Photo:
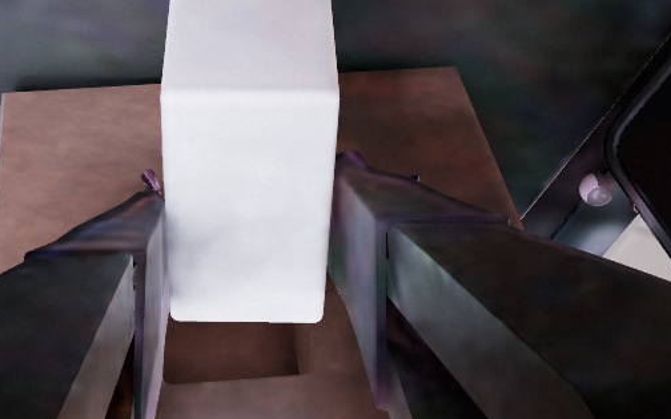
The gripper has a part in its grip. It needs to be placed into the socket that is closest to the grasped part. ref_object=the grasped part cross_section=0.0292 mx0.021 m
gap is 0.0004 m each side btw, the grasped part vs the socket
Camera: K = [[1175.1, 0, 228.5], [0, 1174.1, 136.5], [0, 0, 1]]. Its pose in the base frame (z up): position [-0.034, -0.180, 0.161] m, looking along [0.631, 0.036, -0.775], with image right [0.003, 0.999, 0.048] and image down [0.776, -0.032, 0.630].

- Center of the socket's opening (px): [229, 296]
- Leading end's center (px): [246, 244]
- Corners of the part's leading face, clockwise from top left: [180, 172], [314, 174], [323, 326], [169, 324]
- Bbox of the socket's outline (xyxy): [147, 218, 321, 386]
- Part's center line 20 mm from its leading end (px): [248, 130]
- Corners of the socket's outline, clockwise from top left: [147, 228], [290, 218], [321, 373], [157, 386]
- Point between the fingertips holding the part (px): [243, 193]
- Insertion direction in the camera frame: [0.00, 0.78, 0.63]
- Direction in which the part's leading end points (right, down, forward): [0.00, 0.77, 0.63]
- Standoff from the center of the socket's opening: 10.0 mm
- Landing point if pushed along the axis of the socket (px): [246, 295]
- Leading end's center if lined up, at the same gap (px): [228, 245]
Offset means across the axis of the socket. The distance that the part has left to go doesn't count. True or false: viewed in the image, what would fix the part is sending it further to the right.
False
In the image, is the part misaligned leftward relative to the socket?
No
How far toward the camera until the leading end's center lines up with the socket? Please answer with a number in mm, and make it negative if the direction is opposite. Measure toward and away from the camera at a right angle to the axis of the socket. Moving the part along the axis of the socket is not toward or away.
0.2
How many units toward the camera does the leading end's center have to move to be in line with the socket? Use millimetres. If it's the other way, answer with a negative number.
0.2
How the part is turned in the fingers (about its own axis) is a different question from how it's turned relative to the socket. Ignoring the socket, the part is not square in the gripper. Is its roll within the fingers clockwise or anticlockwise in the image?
Clockwise
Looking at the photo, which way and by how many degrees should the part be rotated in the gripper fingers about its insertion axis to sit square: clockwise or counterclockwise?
counterclockwise, 4°
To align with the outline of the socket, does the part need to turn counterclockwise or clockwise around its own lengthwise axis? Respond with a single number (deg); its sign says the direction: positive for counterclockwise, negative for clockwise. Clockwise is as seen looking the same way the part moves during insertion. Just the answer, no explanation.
6
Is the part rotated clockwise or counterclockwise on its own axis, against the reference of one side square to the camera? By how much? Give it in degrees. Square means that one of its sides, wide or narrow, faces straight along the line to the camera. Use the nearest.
0°
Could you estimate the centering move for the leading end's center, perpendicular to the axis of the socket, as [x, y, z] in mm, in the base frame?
[0.0, -2.5, 0.1]
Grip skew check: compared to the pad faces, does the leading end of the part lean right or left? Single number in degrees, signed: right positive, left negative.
0
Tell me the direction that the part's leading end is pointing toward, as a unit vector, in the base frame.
[1.00, 0.00, -0.01]
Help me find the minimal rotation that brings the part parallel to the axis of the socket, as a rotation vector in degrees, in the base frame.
[0, 0, 0]
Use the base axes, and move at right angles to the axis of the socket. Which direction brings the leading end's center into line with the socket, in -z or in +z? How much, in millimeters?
0.1 mm +z
